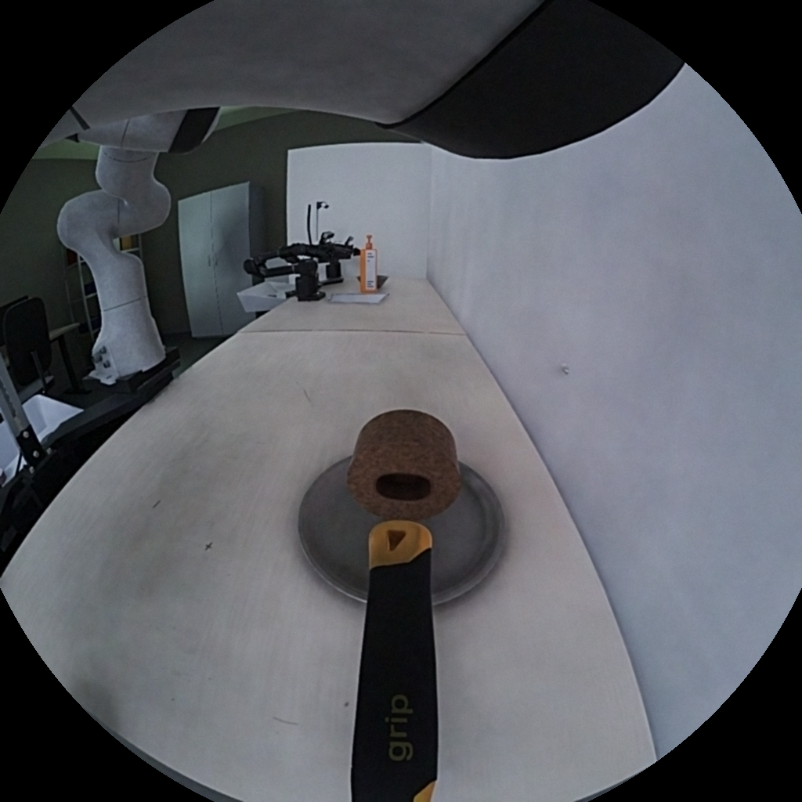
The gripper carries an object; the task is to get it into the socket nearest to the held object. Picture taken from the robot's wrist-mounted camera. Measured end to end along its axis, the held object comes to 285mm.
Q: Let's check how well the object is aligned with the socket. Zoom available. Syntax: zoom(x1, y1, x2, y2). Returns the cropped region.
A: zoom(220, 402, 620, 802)
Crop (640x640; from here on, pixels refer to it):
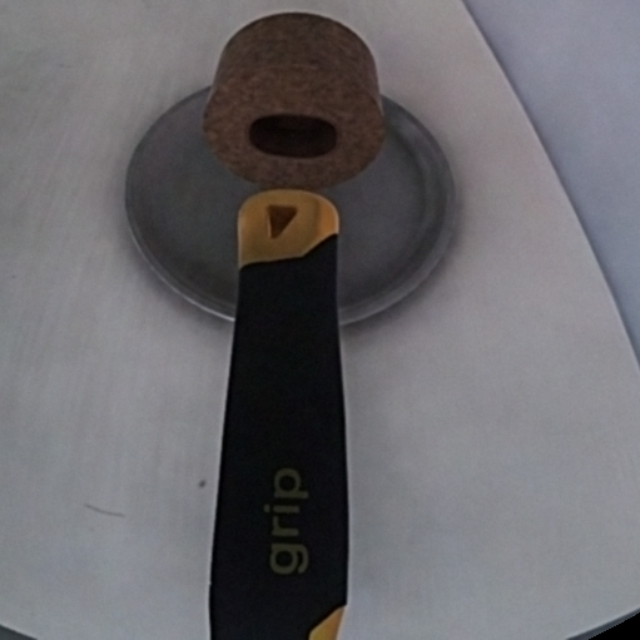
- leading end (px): (288, 204)
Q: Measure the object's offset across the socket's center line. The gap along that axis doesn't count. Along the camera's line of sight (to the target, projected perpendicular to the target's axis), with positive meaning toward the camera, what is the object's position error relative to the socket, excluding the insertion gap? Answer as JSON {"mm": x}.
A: {"mm": 7.7}
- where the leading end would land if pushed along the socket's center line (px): (294, 125)
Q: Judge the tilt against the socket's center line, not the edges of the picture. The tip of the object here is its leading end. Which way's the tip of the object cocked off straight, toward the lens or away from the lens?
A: Away
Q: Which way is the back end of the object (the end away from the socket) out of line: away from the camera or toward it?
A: Toward it
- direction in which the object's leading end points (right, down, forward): [0.03, -0.40, 0.92]
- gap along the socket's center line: 44.3 mm
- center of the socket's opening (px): (293, 137)
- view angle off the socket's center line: 46°
